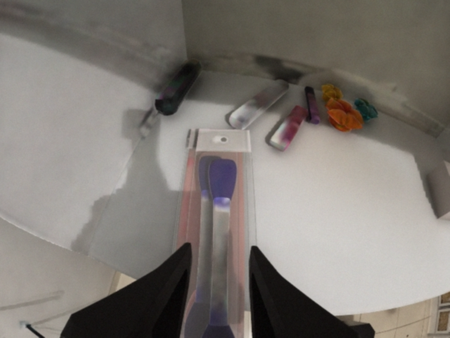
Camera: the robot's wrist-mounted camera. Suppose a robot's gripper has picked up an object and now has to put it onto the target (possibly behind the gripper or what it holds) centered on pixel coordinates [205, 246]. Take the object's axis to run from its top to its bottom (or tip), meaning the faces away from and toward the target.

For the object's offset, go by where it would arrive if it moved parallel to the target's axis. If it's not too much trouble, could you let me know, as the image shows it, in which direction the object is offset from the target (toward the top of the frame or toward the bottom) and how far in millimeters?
Toward the top of the frame, 2.1 mm

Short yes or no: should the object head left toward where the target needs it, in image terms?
Yes

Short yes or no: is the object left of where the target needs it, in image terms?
No
